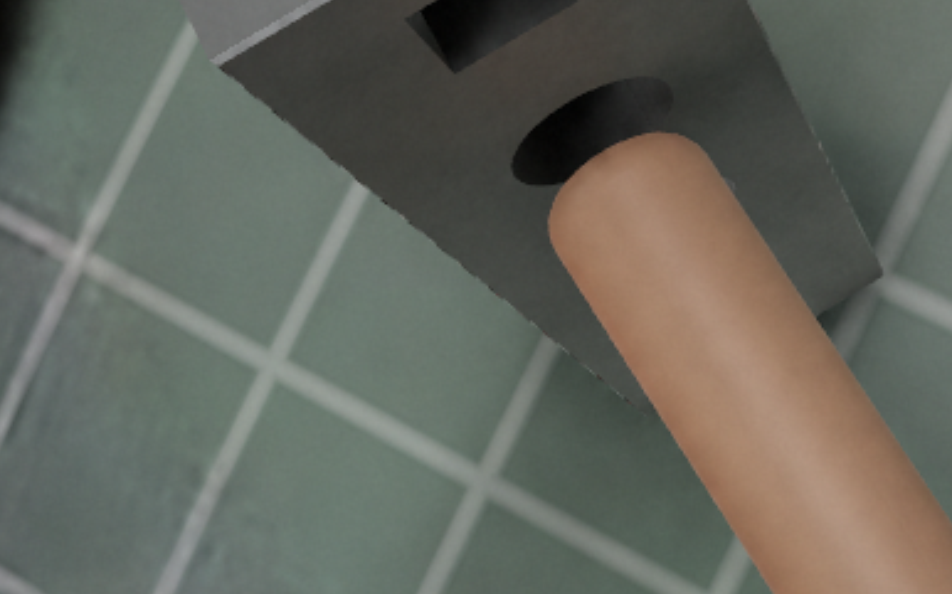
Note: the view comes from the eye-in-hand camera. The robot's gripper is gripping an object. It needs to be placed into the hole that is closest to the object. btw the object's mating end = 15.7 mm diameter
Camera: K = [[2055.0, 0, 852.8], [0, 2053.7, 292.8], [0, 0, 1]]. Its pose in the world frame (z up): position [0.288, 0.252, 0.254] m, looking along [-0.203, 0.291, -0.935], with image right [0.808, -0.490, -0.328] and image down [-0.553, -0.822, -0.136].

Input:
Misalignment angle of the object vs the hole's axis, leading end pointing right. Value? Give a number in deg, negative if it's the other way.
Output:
-3.2
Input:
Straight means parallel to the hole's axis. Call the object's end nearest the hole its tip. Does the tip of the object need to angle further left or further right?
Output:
Further right
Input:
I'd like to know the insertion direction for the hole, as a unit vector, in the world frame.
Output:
[0.00, 1.00, 0.00]
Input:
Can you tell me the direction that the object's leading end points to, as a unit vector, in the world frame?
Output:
[-0.05, 1.00, 0.03]
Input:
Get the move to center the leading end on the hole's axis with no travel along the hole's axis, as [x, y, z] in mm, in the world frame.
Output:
[-0.8, 0.0, -4.0]
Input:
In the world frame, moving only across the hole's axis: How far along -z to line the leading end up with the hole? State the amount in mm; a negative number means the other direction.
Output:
4.0
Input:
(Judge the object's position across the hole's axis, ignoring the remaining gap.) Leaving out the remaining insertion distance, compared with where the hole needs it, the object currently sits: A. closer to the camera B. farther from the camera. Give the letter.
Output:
A
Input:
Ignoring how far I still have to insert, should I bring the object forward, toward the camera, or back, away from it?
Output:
I should bring it back.
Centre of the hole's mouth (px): (593, 132)
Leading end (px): (610, 170)
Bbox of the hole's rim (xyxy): [511, 76, 673, 185]
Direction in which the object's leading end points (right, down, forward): [-0.54, -0.80, 0.27]
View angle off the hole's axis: 65.6°
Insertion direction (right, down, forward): [-0.49, -0.82, 0.29]
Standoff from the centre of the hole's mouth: 5.9 mm
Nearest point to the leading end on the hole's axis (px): (622, 184)
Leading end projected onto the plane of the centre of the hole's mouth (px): (580, 117)
